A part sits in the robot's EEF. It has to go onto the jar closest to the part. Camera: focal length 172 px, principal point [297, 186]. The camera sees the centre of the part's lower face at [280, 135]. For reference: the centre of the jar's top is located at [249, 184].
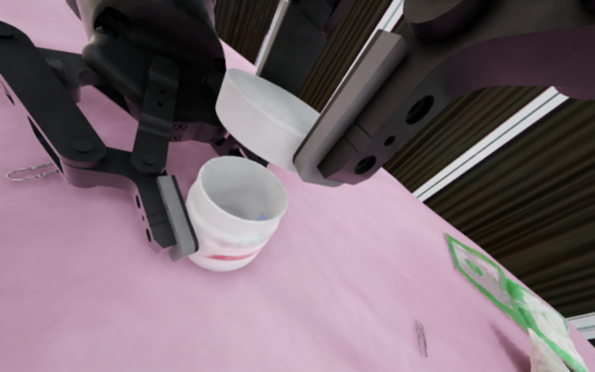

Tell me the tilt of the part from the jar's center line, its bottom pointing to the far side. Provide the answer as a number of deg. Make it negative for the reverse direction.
-1
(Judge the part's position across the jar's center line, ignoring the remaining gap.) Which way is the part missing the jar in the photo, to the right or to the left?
It's missing it to the right.
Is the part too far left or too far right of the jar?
right
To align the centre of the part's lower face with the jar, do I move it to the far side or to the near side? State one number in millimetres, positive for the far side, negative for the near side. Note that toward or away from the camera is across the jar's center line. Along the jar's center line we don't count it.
-4.9
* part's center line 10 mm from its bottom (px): [291, 115]
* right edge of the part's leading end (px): [330, 164]
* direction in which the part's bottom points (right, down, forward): [-0.51, 0.69, 0.52]
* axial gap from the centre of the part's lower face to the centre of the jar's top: 29.4 mm
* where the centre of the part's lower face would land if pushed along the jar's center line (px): [255, 181]
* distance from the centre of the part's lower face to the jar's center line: 5.3 mm
